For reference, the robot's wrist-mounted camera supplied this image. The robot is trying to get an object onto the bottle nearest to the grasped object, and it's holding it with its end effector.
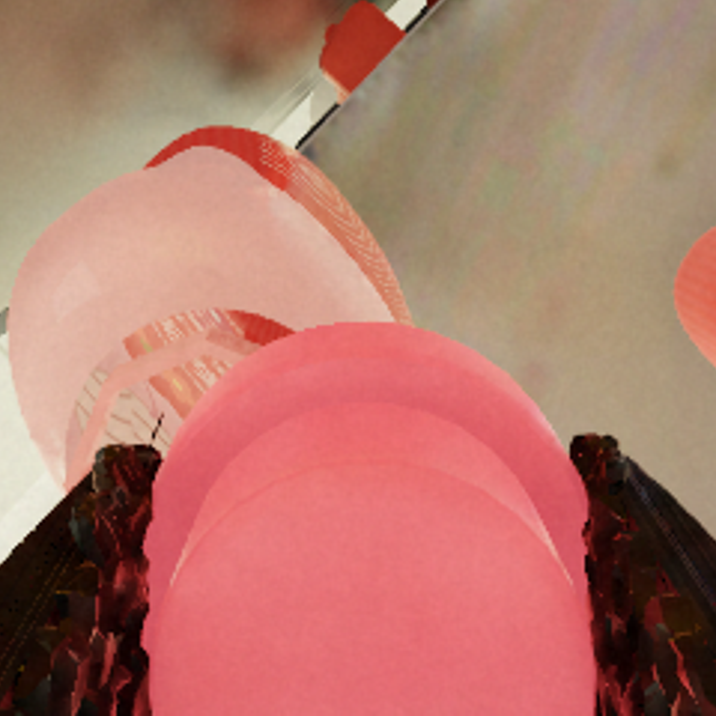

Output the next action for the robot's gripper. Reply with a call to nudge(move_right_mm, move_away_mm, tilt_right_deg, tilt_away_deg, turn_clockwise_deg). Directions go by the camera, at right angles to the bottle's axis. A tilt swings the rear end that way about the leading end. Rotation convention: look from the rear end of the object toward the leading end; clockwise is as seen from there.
nudge(-15.5, 6.0, 1, 1, 0)
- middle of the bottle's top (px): [206, 483]
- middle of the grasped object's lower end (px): [365, 537]
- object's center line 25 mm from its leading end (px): [371, 674]
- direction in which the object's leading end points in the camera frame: [0.03, 0.01, 1.00]
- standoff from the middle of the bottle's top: 26 mm
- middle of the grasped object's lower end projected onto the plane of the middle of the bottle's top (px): [358, 447]
